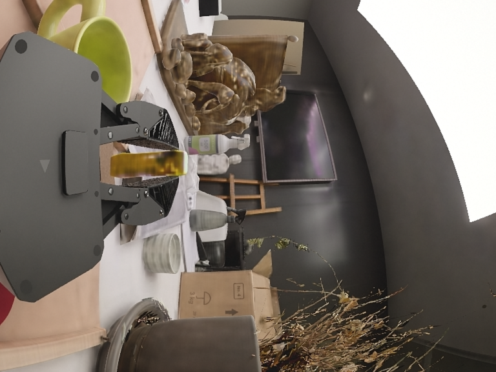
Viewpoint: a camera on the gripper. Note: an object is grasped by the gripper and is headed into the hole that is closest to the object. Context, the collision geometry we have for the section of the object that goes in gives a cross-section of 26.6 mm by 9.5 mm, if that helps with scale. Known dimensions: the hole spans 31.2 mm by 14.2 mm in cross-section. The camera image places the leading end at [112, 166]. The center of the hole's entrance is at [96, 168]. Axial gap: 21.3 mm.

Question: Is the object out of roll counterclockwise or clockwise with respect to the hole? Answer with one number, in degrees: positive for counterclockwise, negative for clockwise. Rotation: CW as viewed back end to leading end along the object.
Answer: -6
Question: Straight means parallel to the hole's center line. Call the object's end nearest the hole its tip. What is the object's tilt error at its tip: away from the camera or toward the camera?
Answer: The tip is off by 11° away from the camera.
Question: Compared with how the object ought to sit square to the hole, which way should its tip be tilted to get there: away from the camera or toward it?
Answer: Toward it
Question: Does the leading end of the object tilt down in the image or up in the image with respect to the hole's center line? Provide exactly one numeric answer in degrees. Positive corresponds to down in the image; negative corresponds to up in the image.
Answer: -1
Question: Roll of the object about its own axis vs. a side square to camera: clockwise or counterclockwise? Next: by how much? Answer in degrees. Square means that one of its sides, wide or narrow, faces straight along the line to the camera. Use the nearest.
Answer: clockwise, 6°
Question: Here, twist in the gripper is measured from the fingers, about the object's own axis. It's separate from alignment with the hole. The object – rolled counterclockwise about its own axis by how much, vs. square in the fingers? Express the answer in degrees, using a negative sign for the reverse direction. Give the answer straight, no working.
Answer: -5
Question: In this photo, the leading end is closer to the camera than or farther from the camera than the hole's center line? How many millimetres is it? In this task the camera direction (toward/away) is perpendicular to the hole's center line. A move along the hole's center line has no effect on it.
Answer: farther, 1.6 mm
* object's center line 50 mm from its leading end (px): [147, 164]
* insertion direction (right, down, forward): [-1.00, 0.04, -0.04]
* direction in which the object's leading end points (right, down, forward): [-0.99, 0.00, 0.14]
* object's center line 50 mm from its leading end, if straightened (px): [151, 163]
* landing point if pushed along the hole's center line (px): [97, 167]
